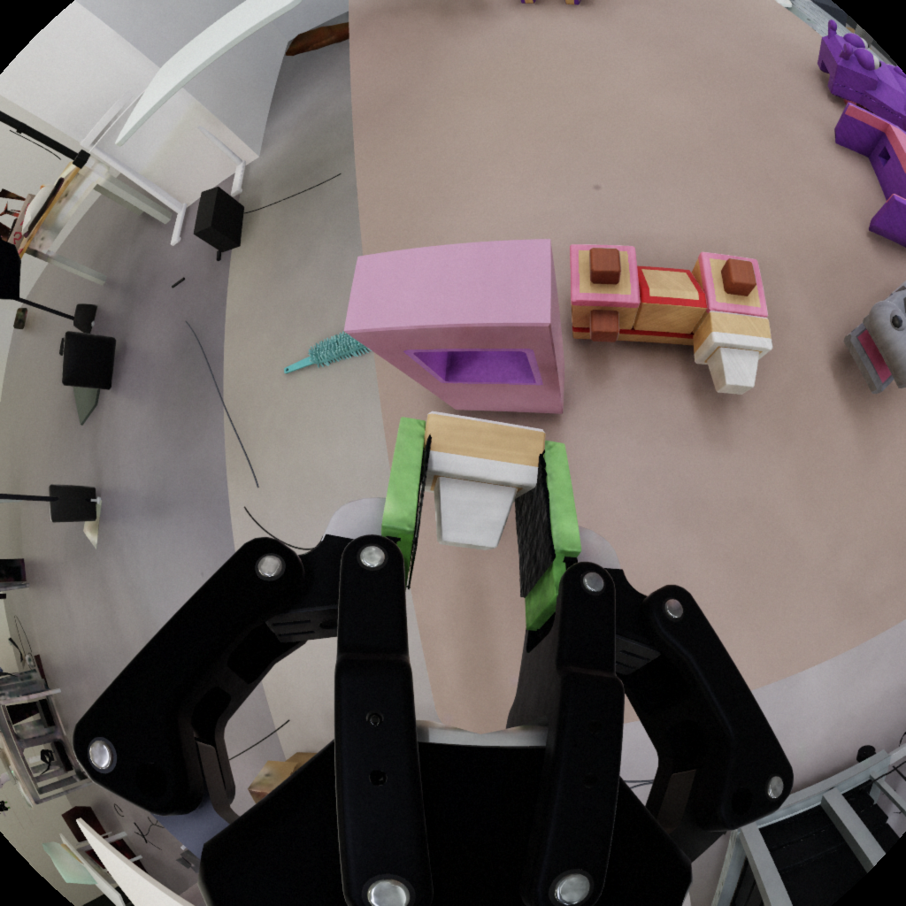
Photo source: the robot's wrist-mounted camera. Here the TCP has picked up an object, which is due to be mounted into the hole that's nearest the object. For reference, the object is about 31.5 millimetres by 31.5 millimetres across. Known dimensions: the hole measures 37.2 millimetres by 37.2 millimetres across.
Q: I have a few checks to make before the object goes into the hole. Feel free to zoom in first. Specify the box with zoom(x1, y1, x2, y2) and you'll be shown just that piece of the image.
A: zoom(320, 190, 790, 660)
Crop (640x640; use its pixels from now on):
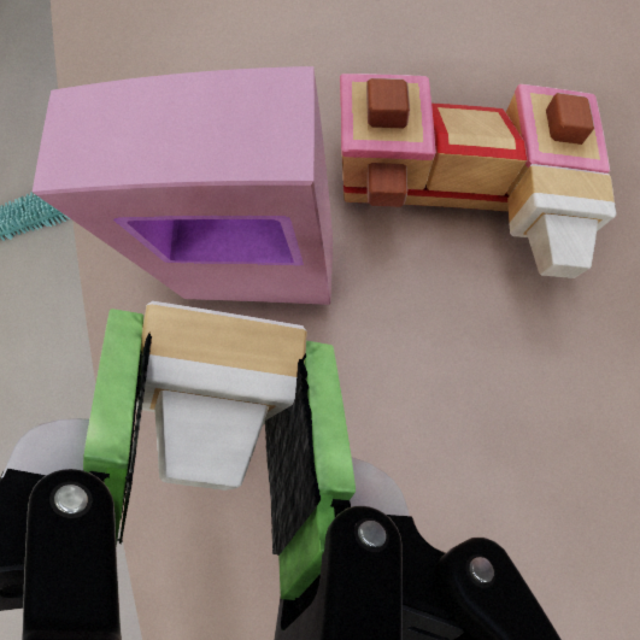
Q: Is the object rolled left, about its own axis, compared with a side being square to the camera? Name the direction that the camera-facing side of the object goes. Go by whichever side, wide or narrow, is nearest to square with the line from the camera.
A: no
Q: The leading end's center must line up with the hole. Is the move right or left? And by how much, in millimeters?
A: 1.6 mm left
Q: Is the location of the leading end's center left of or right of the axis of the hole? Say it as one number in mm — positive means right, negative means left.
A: +1.6
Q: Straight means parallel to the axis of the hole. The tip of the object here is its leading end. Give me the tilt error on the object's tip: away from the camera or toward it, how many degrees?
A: Away from the camera, 11.4°
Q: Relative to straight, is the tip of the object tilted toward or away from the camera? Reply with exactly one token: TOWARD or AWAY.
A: AWAY
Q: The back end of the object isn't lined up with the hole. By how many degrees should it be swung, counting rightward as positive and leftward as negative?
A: +2.2°
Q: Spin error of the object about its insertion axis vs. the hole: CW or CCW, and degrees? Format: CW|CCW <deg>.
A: CW 21.2
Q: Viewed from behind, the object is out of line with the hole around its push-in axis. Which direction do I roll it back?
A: Counterclockwise
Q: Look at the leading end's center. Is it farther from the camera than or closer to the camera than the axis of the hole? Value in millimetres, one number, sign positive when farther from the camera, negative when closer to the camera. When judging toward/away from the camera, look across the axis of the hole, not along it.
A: -21.5
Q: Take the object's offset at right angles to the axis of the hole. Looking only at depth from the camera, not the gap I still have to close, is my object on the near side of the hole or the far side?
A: It's on the near side.
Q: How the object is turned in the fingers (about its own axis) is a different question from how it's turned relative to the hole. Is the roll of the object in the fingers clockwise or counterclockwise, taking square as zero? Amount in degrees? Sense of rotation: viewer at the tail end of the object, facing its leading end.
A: 0.7° counterclockwise
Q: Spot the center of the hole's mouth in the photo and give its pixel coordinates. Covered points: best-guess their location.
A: (217, 243)
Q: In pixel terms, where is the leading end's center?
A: (216, 336)
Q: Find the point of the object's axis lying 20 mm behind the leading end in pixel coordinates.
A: (205, 427)
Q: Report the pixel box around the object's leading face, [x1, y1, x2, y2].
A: [141, 298, 309, 365]
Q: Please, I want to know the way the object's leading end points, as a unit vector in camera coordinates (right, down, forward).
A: [0.13, -0.95, 0.27]
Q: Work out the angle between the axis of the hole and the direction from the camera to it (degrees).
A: 73.4
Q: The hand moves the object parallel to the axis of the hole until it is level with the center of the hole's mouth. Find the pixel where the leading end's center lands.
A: (225, 216)
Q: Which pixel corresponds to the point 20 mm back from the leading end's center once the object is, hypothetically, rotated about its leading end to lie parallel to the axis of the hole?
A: (208, 428)
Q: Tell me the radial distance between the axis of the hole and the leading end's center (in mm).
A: 21.5
